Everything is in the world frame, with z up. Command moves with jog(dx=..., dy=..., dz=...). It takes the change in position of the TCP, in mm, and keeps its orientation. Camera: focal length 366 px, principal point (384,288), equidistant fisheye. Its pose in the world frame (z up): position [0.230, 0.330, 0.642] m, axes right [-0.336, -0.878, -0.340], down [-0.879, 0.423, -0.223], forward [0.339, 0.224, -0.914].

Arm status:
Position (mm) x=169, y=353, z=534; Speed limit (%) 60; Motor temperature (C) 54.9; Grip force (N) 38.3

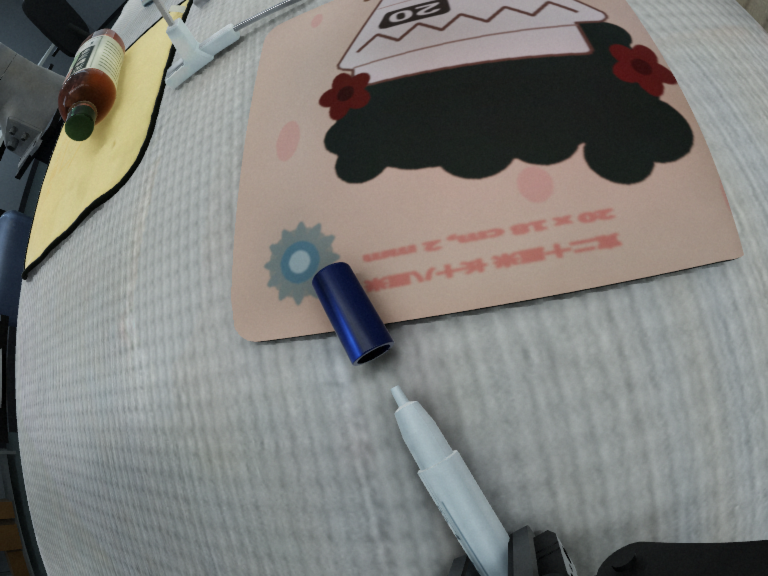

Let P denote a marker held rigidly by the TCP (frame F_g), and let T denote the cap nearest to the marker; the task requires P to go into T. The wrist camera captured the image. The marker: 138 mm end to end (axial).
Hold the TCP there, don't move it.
jog(dx=0, dy=0, dz=0)
